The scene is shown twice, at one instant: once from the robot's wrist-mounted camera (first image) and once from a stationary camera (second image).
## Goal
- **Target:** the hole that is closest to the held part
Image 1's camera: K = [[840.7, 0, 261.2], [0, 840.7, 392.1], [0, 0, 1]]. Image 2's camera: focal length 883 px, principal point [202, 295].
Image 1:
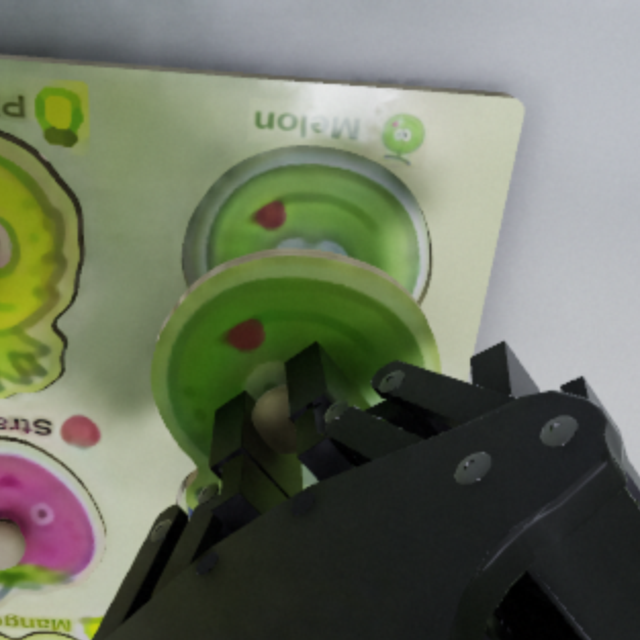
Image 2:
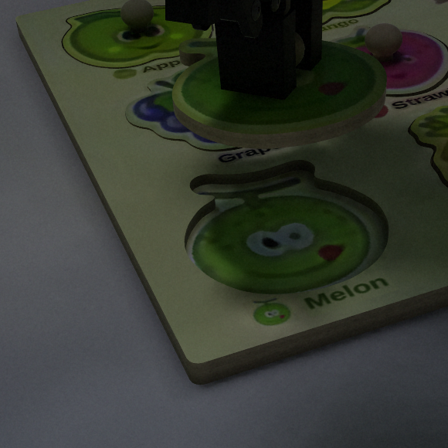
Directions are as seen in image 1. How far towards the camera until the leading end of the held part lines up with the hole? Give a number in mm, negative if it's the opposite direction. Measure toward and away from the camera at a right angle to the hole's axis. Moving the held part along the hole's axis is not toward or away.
9.0

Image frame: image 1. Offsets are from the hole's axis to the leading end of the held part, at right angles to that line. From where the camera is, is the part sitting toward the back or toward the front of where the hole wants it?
back

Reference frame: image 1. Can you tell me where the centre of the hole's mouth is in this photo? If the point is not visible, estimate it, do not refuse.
[306, 291]

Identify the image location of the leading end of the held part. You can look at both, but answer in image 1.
[295, 404]

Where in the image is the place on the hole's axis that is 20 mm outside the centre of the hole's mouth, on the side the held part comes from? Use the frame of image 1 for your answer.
[311, 327]

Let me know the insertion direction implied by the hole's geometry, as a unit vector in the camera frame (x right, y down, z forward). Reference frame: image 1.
[-0.01, -0.48, 0.88]

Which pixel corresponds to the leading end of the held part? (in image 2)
[267, 86]

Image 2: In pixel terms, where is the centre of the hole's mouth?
[275, 218]

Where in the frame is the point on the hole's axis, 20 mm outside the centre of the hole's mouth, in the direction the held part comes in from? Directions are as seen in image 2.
[273, 157]

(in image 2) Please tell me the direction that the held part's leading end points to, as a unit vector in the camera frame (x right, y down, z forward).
[0.08, 0.76, 0.64]

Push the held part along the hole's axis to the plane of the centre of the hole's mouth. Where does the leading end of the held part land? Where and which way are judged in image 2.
[271, 197]

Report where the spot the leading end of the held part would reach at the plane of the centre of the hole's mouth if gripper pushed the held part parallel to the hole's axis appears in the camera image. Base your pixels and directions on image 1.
[288, 330]
